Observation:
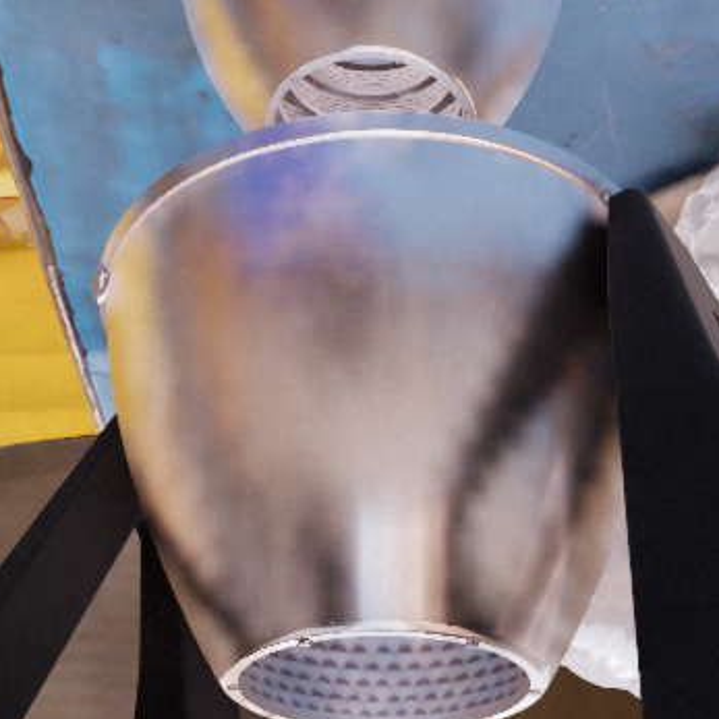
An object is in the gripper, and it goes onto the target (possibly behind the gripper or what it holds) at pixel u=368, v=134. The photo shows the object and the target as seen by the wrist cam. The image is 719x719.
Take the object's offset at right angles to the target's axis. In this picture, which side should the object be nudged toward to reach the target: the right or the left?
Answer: It should be nudged toward the left.
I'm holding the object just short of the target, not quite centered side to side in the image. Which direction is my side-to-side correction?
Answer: Leftward.
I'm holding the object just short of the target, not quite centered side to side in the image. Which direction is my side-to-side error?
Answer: Rightward.
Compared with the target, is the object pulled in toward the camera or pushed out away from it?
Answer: Pushed out
